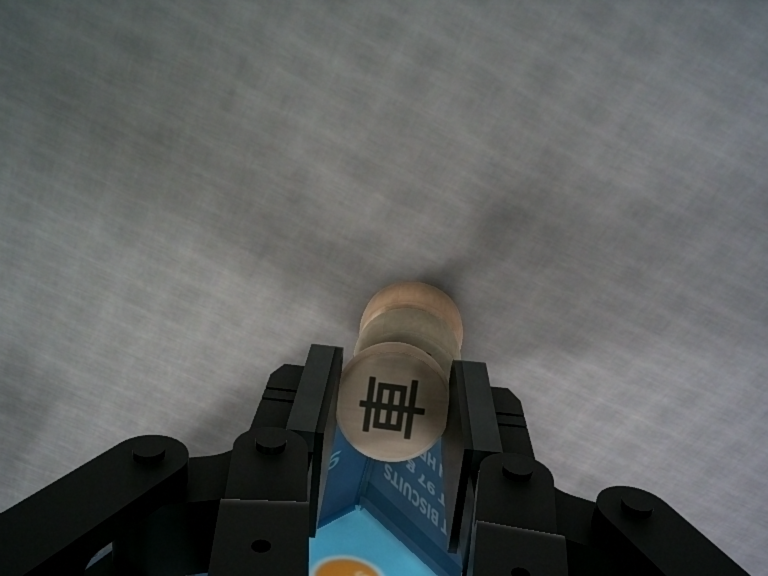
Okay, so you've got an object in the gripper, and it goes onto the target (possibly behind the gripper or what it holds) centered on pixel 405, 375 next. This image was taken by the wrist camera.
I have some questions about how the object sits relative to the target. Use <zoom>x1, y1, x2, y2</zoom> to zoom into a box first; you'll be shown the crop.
<zoom>270, 290, 490, 510</zoom>
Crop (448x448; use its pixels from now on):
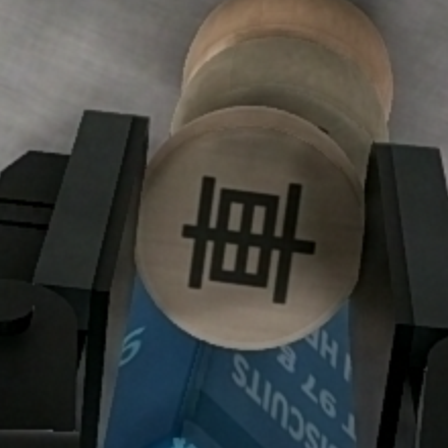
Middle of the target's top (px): x=275, y=174
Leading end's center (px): x=250, y=213
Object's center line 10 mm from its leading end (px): x=249, y=237
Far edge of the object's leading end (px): x=236, y=321
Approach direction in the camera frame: [0.11, -0.54, 0.83]
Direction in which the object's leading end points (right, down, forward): [0.02, -0.12, 0.99]
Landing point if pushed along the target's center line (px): x=256, y=169
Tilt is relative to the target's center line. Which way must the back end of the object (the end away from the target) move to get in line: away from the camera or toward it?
Away from the camera
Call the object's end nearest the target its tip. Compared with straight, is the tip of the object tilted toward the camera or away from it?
The tip is tilted 26° away from the camera.
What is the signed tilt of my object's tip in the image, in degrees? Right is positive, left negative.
-2°
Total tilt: 26 degrees
